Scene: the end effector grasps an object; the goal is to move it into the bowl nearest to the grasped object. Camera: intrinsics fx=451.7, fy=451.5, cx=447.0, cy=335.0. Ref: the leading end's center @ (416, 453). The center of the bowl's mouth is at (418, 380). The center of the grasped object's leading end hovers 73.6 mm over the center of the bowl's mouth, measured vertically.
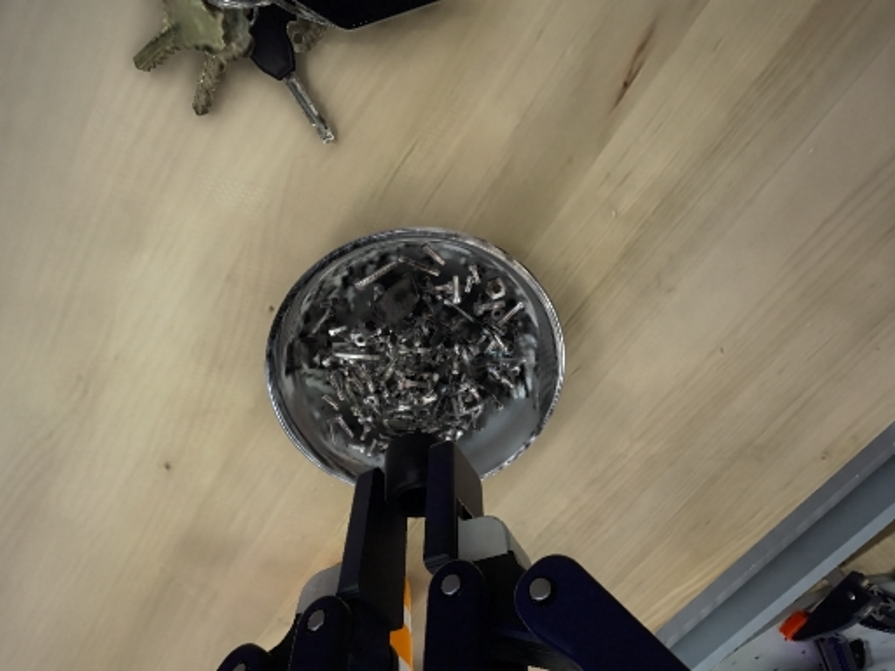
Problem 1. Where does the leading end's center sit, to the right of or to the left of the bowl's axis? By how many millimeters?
1 mm left

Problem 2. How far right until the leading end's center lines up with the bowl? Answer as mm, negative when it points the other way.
1

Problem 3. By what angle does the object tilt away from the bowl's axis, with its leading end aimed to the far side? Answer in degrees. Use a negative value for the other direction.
-15

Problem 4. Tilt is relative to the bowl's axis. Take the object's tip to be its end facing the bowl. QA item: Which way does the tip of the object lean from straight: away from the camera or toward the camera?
The tip leans 15° toward the camera.

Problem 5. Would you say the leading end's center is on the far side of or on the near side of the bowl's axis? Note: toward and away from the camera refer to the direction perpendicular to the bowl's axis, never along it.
Near side

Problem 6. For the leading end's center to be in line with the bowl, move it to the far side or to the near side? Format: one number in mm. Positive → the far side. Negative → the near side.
13

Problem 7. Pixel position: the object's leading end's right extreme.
(448, 450)

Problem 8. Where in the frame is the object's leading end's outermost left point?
(384, 455)

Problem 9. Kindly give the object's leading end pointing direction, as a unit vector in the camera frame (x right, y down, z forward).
[-0.10, -0.61, 0.79]

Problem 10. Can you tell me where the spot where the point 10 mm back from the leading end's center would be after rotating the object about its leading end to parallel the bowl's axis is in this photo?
(416, 473)

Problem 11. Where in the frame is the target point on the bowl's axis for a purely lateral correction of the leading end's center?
(421, 485)

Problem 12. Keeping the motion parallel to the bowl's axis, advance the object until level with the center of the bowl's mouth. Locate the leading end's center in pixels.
(415, 355)
